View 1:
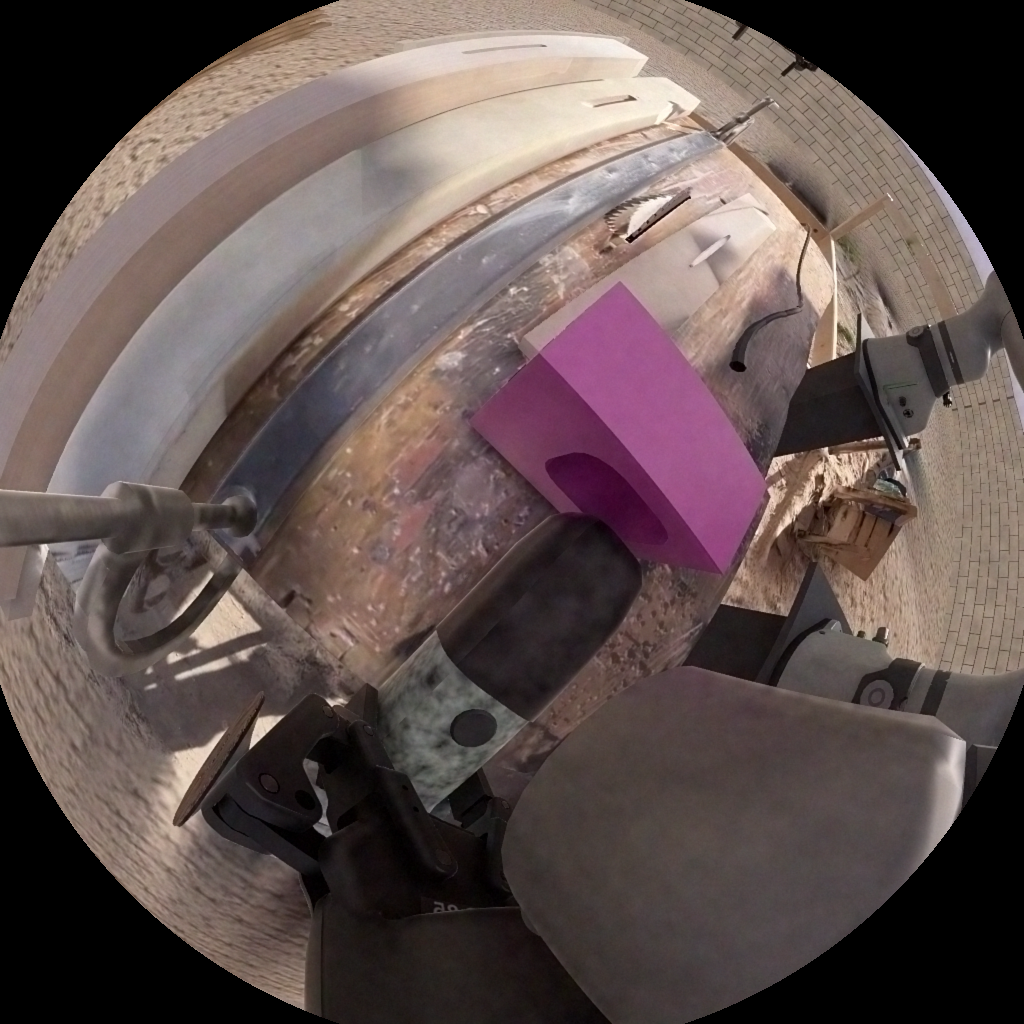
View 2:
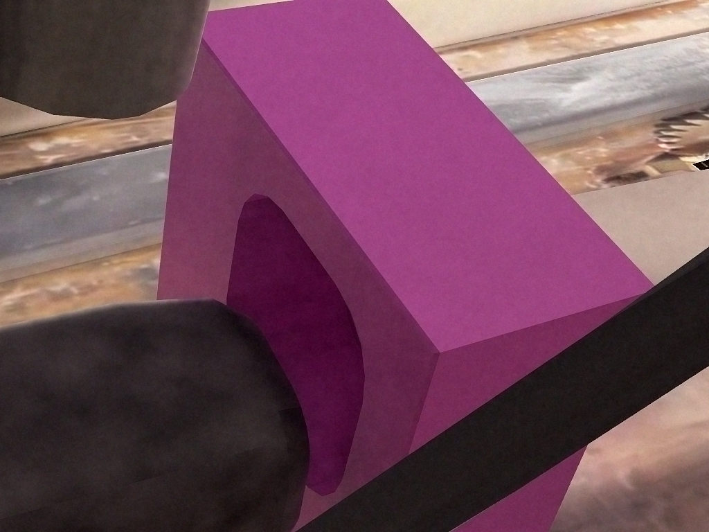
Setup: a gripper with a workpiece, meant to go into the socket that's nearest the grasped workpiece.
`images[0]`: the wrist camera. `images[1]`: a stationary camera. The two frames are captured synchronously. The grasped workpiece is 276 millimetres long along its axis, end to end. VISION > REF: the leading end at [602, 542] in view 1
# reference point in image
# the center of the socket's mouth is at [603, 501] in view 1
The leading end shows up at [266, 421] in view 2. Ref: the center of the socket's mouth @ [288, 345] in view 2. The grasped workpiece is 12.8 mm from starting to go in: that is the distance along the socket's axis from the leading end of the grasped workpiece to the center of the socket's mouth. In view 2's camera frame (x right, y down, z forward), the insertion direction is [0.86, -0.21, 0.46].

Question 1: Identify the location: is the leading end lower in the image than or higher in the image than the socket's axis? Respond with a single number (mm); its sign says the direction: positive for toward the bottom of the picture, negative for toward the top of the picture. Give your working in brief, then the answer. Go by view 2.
Leading end at [266, 421], socket at [288, 345]
Gap along the axis ≈ 12.8 mm
Pushed straight in, it lands at [316, 406]
Its miss has a component of 66.4 px toward the bottom of the picture
Scale that way ≈ 4.35 px/mm
Offset = 66.4 / 4.35 = 15.3 mm
So: 15.3

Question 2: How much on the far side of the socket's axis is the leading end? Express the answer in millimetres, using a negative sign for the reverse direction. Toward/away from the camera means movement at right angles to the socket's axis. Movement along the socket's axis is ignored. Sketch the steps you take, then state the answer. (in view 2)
View 2: leading end at [266, 421], socket at [288, 345]
View 1: leading end at [602, 542], socket at [603, 501]
Let g be the gap along the axis, d the offset away from view 2's camera, and s the offset downward in view 2
s ≈ 15.3 mm
In view 2 it looks 9.3 mm out along the axis: 0.91 g + 0.4 d - 0.01 s = 9.3
In view 1 it looks 11.9 mm across the axis (right is positive): -0.89 d + 0.45 s = 11.9
Solving: g = 12.9 mm, d = -5.6 mm
So: -5.6

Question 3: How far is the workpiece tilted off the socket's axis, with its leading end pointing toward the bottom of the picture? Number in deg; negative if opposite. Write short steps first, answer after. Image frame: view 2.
Leading end at [266, 421]
50 mm back along its center line: [44, 479]
If it were straight, that would be at [49, 486]
The difference has a component of 7.5 px toward the top of the picture
At about 4.86 px/mm, that's 7.5 / 4.86 = 1.5 mm
Its rear end leans asin(1.5 / 50) = 2° that way, so its leading end points toward the bottom of the picture
So: 2

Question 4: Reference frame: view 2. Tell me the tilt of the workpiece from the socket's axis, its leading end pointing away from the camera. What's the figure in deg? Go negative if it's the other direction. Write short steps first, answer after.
If it were straight, the workpiece would be seen about 68° from end-on
It's seen about 71° from end-on
Its rear end leans 71 - 68 = 3° further from the camera, so its leading end points nearer to the camera
So: -3
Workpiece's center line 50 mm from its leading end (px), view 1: [535, 618]
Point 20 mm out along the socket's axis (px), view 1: [579, 533]
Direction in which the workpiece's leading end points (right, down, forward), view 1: [0.68, -0.71, 0.20]
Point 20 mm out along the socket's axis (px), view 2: [210, 366]
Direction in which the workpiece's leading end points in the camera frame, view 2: [0.89, -0.19, 0.41]
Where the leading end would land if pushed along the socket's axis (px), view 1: [617, 522]

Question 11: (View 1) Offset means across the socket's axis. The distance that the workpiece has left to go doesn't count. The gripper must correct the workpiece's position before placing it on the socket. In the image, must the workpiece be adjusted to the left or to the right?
To the left

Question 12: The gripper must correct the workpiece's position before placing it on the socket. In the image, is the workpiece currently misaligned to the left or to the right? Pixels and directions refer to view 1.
To the right
